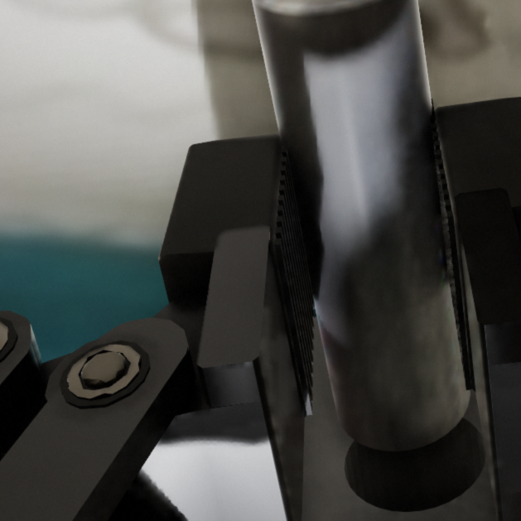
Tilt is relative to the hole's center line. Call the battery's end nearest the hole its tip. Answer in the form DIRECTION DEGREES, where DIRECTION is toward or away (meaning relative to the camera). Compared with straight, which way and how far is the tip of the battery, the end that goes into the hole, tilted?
away 6.5
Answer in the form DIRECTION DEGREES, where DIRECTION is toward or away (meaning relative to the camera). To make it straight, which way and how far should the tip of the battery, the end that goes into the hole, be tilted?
toward 6.5
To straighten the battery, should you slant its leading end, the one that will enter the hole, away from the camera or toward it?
toward
